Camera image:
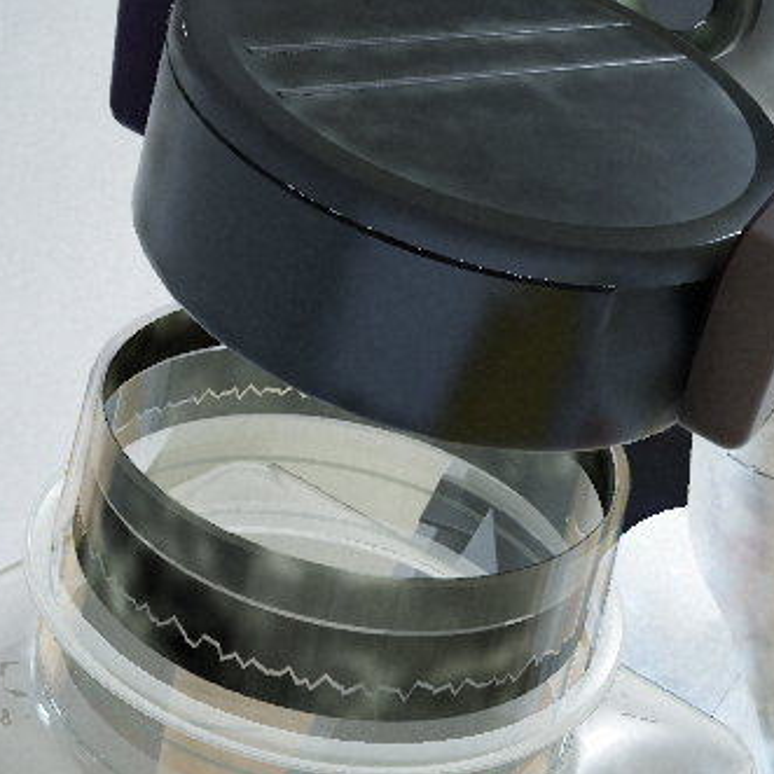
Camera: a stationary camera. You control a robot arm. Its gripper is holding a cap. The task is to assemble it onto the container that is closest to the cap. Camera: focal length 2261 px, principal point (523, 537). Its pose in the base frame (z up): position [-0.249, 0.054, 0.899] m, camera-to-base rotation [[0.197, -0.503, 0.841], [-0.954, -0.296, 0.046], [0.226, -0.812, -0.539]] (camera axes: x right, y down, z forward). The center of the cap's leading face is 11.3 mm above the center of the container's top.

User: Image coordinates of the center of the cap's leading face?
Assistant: (434, 268)

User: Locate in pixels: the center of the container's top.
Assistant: (364, 423)

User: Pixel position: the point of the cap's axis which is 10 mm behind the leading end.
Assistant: (464, 172)

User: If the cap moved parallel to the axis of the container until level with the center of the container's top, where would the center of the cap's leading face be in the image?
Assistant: (409, 375)

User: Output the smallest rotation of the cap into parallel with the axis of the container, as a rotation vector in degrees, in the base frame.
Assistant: [-4, 2, 0]

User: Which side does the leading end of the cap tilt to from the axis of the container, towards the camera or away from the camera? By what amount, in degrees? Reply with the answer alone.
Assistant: 3 degrees away

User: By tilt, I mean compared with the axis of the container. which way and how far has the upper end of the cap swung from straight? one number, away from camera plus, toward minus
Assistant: -3°

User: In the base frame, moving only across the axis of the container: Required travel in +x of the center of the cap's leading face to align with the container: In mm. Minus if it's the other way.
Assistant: -10.5

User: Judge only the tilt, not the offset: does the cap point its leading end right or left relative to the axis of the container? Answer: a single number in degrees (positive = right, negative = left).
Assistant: -4

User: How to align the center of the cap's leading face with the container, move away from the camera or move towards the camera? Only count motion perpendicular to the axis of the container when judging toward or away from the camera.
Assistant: Towards

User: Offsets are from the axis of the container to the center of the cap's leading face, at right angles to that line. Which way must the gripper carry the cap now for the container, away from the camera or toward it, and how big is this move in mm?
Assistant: Toward the camera, 10.2 mm.

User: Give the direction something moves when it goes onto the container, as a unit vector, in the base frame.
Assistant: [0.00, 0.00, -1.00]

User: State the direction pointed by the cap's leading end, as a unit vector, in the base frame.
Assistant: [0.04, 0.07, -1.00]
